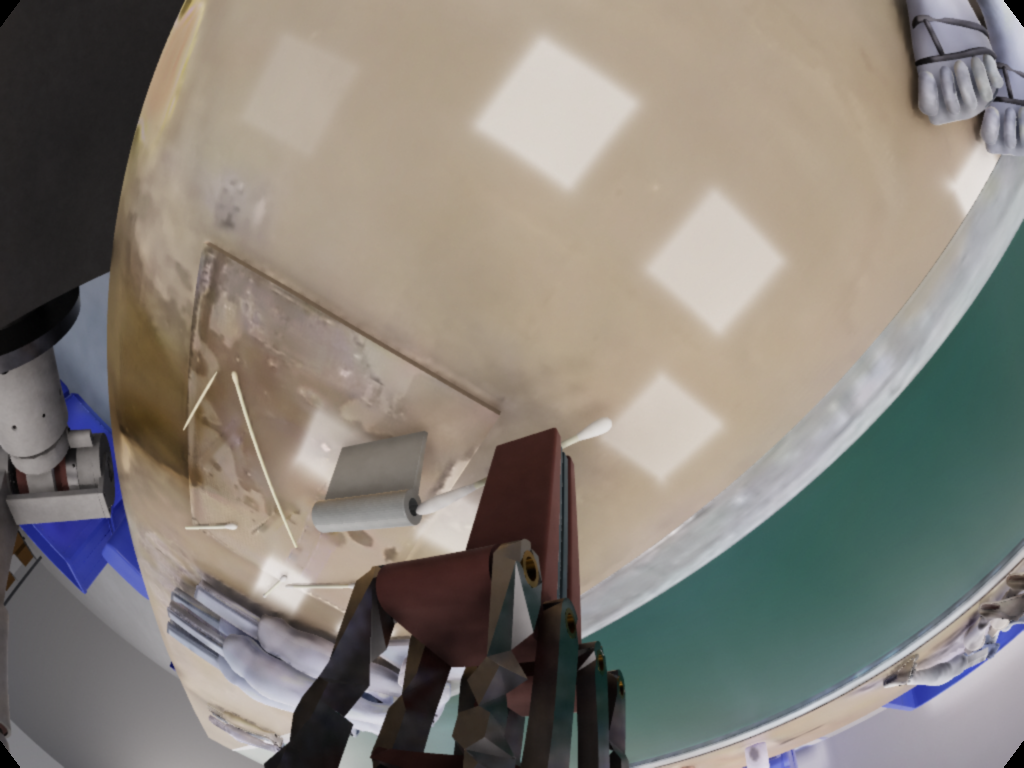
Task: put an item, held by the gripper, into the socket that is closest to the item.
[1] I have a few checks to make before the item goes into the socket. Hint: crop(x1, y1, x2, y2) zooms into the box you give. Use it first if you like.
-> crop(390, 460, 510, 580)
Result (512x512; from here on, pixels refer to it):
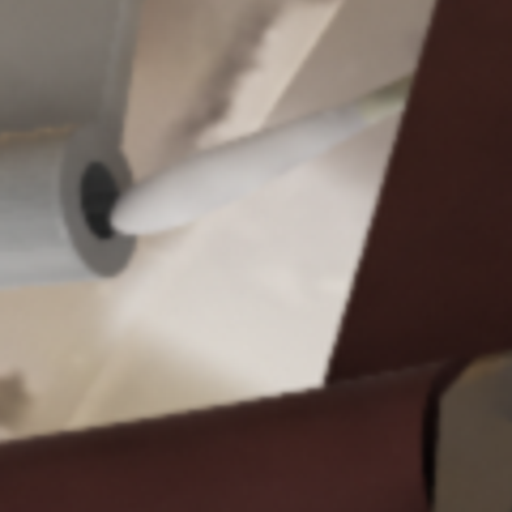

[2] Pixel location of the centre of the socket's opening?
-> [100, 200]

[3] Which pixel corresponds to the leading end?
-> [112, 222]

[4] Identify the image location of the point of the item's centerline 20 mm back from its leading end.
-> [335, 123]

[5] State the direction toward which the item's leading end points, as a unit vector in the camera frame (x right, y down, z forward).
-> [-0.90, 0.44, 0.04]

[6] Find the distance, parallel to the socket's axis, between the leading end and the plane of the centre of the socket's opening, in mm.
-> 0.3 mm

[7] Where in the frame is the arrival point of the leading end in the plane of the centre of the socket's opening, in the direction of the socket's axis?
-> [109, 222]

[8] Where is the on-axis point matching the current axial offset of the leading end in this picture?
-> [104, 200]

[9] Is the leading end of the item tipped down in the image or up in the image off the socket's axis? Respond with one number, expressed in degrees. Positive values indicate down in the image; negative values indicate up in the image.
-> 15

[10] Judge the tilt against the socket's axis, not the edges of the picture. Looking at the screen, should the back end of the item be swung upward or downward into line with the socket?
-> downward

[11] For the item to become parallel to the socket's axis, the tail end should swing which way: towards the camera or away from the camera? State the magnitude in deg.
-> Towards, 7°

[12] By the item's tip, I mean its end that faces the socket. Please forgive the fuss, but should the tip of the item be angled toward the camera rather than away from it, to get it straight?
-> No

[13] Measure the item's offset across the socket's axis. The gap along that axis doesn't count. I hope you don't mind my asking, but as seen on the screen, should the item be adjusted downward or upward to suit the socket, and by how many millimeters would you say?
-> Upward, 1.8 mm
